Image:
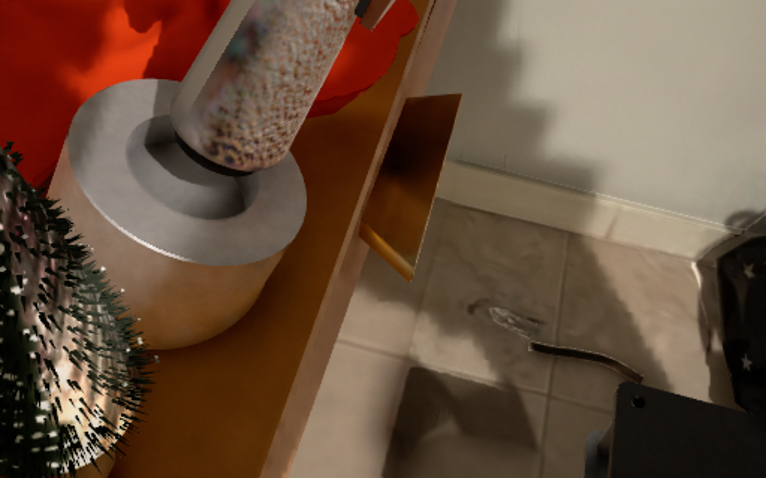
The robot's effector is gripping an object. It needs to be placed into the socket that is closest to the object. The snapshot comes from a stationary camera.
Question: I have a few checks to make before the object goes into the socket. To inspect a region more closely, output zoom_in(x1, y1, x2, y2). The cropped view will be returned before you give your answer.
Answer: zoom_in(10, 0, 320, 310)
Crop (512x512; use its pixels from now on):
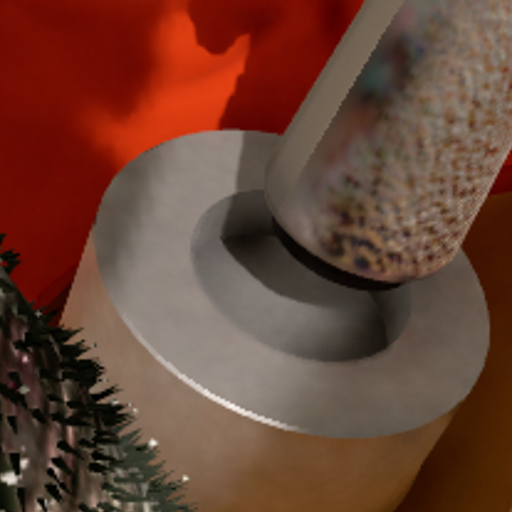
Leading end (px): (343, 241)
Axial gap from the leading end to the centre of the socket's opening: 5.9 mm
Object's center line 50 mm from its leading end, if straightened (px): (433, 66)
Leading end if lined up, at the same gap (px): (313, 254)
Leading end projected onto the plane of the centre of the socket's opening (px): (334, 260)
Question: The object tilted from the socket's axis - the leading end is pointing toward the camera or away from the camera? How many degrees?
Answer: Toward, 7 degrees
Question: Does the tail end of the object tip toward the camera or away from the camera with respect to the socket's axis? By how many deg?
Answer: Away, 7 degrees
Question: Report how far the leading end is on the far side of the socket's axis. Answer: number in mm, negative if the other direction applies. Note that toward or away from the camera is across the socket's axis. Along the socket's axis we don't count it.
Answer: +7.7
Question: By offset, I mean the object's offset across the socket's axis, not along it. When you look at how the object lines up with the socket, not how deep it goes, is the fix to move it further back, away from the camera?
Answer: No
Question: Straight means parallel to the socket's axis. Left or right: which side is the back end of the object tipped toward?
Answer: Right
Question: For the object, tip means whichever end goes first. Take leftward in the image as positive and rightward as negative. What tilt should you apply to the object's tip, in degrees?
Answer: -2°
